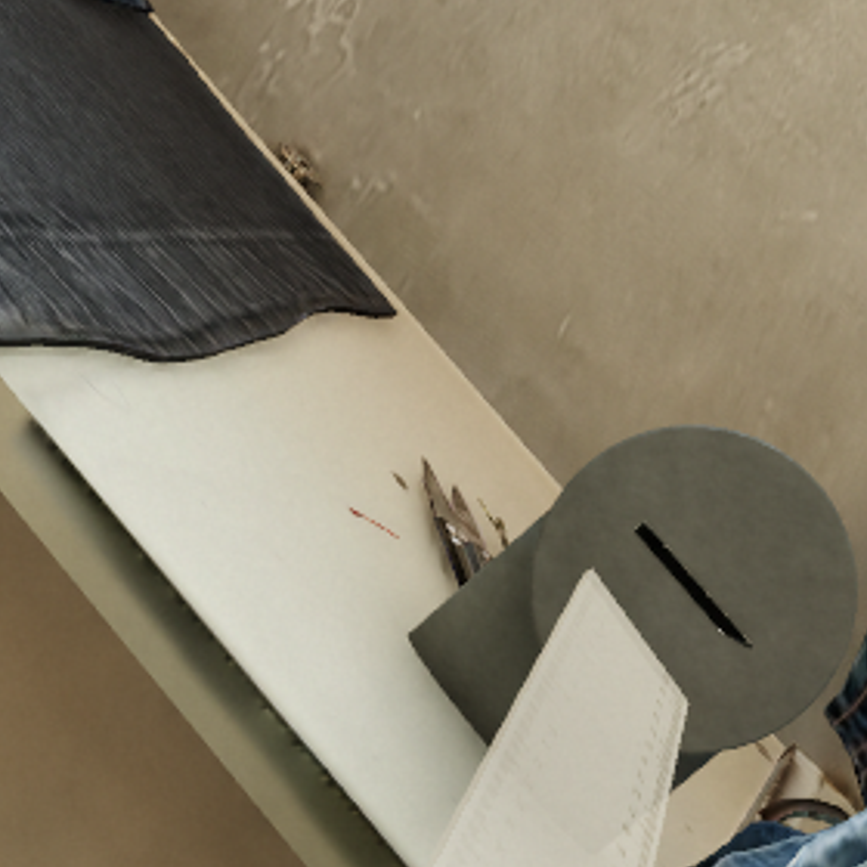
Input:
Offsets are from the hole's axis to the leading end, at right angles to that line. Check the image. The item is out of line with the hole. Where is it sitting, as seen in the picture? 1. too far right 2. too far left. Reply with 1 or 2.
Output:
2
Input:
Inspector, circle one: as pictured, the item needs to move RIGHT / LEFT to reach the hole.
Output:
Right
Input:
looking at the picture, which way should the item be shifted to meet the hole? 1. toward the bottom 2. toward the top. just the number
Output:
2
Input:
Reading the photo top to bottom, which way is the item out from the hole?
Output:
Toward the bottom
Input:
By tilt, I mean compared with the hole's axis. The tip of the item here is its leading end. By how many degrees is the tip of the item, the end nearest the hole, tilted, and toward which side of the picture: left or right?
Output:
4° to the right
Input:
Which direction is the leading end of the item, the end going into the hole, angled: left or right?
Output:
right
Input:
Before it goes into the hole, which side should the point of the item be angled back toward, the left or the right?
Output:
It should be angled back toward the left.
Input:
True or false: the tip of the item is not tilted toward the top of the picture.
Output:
False
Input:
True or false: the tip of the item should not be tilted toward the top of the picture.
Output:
True
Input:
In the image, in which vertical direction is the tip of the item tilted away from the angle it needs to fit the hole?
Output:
Up
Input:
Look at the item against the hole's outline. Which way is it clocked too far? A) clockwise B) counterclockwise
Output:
A
